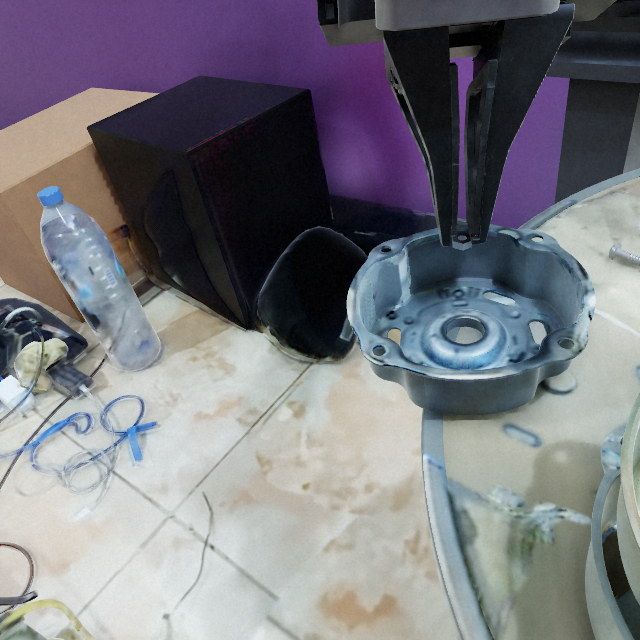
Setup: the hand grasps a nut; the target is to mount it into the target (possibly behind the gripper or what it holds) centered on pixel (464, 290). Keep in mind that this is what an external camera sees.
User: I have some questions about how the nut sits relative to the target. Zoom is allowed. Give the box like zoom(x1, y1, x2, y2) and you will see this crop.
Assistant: zoom(280, 110, 640, 470)
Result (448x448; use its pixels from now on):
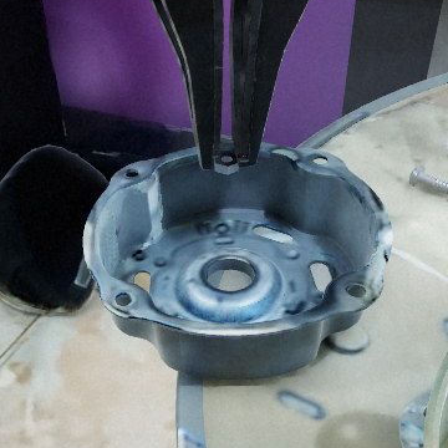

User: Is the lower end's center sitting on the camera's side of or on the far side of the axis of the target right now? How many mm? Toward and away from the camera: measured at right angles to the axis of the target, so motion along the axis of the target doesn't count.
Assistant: Far side, 26.5 mm

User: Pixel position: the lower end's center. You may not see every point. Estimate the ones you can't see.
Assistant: (226, 167)

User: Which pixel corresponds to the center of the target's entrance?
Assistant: (229, 224)

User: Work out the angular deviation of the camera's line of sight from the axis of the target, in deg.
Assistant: 51°

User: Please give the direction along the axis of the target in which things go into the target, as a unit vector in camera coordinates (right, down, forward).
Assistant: [0.17, 0.74, 0.65]

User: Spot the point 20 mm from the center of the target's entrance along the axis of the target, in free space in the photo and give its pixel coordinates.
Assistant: (229, 168)

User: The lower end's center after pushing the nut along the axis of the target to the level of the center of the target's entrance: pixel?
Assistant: (226, 173)
